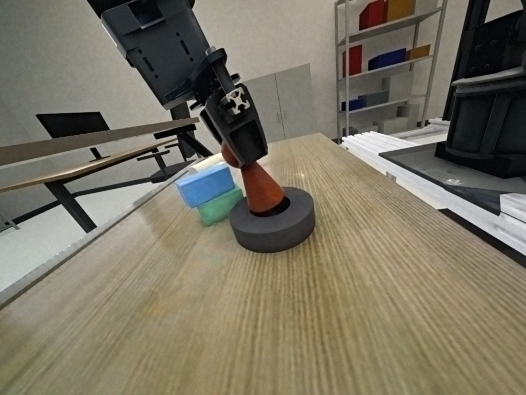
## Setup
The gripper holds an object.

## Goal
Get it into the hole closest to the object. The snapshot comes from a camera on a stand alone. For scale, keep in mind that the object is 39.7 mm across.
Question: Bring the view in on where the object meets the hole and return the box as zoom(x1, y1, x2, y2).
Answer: zoom(220, 150, 330, 260)
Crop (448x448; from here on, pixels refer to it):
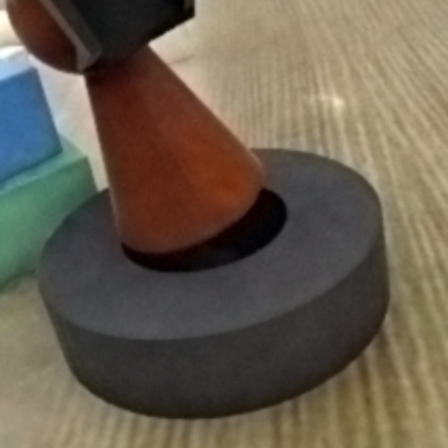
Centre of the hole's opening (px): (203, 223)
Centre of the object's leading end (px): (191, 202)
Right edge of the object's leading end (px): (264, 169)
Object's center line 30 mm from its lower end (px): (138, 102)
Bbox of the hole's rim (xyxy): [121, 182, 287, 272]
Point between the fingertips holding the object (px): (116, 36)
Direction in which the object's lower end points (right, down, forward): [0.42, 0.77, 0.47]
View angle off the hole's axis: 60.6°
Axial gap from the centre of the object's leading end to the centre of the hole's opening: 5.9 mm
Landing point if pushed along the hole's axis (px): (196, 222)
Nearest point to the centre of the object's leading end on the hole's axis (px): (198, 203)

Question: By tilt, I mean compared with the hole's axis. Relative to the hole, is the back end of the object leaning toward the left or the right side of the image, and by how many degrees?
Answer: Toward the left side, 12.7 degrees

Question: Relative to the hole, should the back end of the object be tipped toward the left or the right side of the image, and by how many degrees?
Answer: Toward the right side, 12.7 degrees

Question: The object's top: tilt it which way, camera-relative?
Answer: Away from the camera.
